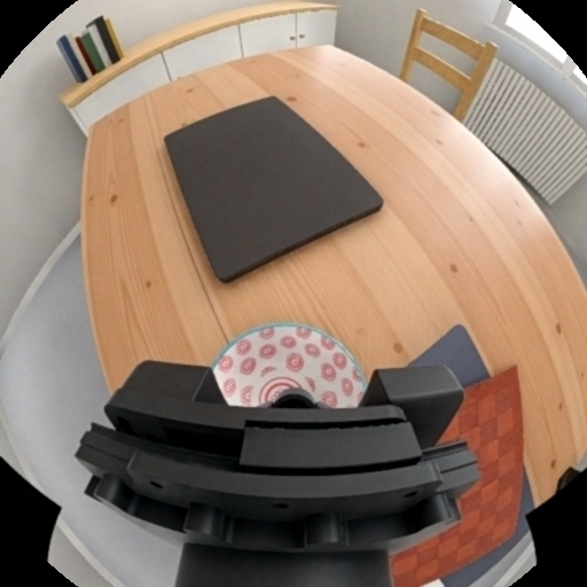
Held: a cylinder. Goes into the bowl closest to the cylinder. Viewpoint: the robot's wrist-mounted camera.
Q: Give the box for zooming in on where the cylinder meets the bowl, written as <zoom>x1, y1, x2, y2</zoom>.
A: <zoom>110, 227, 470, 587</zoom>
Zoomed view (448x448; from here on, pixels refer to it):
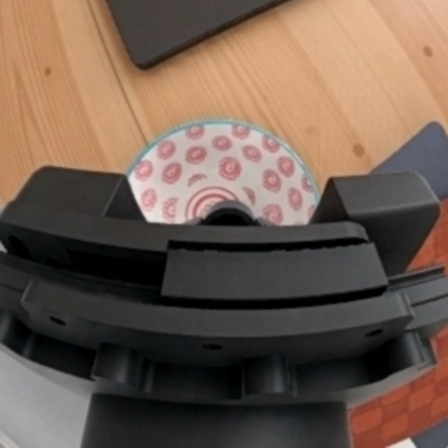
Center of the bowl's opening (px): (216, 222)
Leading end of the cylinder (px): (229, 224)
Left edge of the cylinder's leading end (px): (203, 223)
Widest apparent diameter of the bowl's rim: 197 px
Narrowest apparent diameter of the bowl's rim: 188 px
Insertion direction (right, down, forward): [0.01, 0.32, 0.95]
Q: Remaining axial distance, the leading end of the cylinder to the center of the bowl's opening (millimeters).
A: Unclear when looking along the axis: about 0 to 5 mm. A side view would settle it.
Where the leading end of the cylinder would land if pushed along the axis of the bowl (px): (229, 223)
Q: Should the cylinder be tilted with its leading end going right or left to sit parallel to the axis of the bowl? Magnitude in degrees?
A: Hard to tell from this view: probably between 24.0° left and 22.0° right. I'd look again from closer, or from another side.
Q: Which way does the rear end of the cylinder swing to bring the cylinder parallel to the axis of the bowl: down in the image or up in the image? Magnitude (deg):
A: Hard to tell from this view: probably between 35.0° up and 13.0° down. I'd look again from closer, or from another side.
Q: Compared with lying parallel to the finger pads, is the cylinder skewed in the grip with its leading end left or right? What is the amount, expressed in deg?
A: Hard to tell from this view: somewhere between 11.0° left and 34.0° right. A closer look or another angle would help.
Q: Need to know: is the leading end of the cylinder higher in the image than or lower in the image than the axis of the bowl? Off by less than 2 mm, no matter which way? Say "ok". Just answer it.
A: ok
